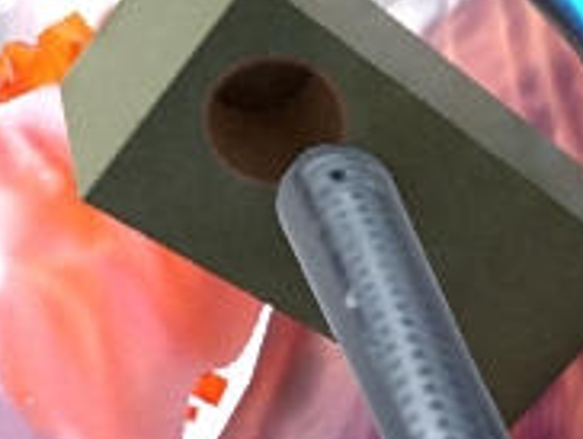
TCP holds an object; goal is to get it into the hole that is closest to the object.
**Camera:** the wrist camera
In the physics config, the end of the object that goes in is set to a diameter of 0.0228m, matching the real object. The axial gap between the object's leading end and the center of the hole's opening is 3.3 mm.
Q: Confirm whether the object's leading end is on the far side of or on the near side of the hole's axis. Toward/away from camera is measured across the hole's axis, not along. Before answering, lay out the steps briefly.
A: Leading end at (326, 178), hole at (276, 122)
Gap along the axis ≈ 3.3 mm
Pushed straight in, it lands at (323, 169)
Its miss has a component of 58.9 px to the far side
Scale that way ≈ 4.81 px/mm
Offset = 58.9 / 4.81 = 12.2 mm
Answer: Far side
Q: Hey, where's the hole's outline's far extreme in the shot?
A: (299, 179)
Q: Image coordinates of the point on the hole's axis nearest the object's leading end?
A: (279, 130)
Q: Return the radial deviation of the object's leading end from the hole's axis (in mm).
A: 13.3 mm
